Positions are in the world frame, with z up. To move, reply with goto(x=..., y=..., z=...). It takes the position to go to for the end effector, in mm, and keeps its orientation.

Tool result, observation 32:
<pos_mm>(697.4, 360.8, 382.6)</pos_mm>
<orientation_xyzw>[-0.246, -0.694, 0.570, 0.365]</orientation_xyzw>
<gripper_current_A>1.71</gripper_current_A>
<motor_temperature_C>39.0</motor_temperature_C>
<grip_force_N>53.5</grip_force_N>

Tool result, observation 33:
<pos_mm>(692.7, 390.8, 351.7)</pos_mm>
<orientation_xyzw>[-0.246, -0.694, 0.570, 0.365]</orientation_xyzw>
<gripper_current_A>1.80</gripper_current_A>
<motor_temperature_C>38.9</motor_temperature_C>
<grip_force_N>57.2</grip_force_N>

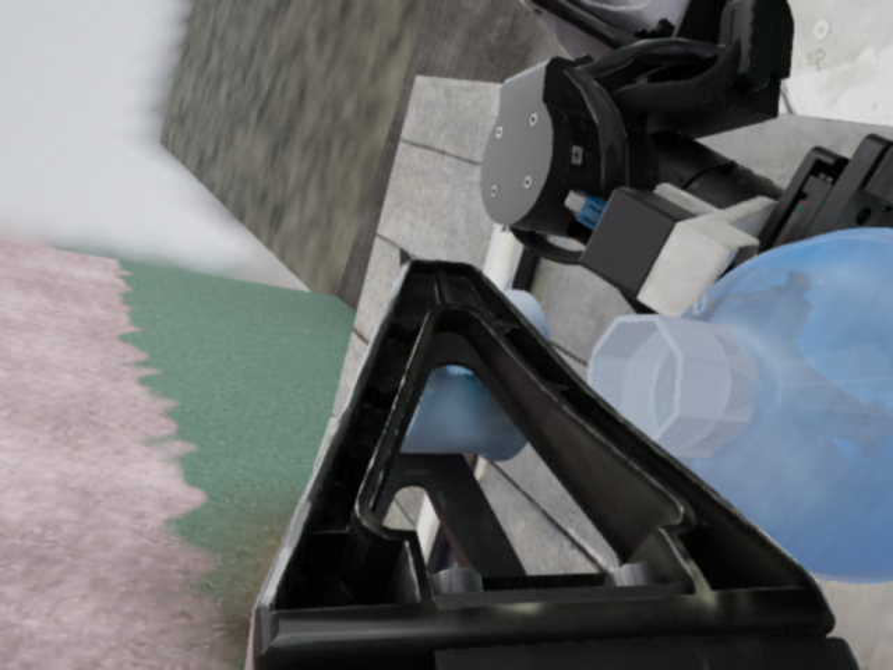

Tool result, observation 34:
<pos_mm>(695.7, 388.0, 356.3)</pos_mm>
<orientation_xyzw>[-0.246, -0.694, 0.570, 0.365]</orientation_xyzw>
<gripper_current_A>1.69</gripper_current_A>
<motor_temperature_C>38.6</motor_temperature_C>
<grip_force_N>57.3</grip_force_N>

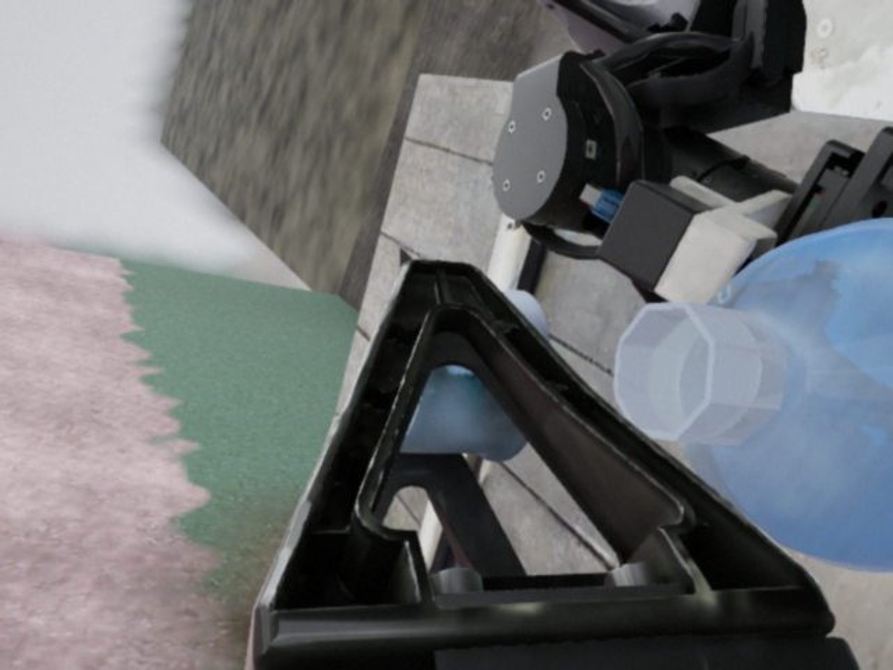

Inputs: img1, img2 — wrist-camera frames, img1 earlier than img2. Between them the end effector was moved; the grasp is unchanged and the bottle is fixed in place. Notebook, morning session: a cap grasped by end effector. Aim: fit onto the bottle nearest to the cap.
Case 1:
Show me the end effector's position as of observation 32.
(697.4, 360.8, 382.6)

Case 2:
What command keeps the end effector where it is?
goto(x=695.7, y=388.0, z=356.3)
